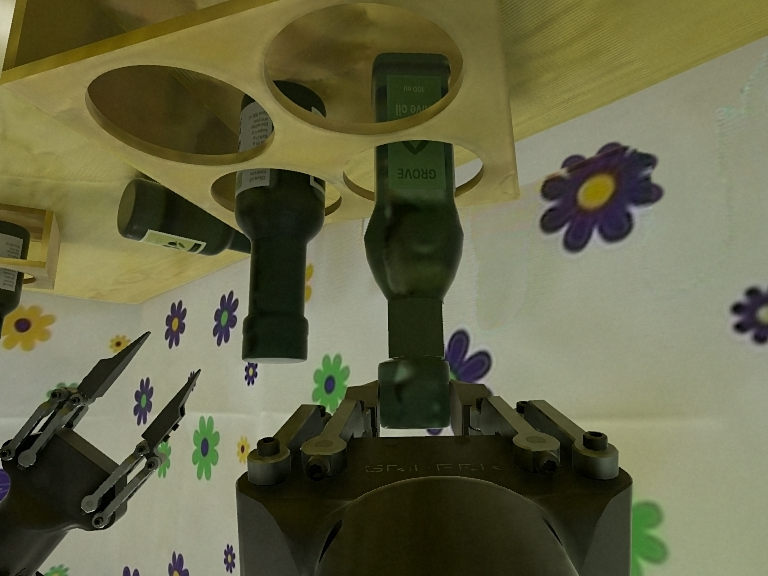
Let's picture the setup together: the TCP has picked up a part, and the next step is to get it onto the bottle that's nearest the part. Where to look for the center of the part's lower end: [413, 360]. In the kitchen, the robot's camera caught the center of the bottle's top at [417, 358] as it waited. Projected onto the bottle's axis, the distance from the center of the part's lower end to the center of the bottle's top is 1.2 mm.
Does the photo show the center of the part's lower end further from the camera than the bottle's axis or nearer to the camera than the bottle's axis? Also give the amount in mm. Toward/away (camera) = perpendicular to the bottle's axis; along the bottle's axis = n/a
Hard to tell from this view: somewhere between 10.0 mm nearer and 9.0 mm further. A closer look or another angle would help.
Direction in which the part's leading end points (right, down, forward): [-0.02, -0.97, 0.23]
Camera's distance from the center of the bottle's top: 22.6 cm
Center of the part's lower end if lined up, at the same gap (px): [417, 361]
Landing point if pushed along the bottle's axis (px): [413, 358]
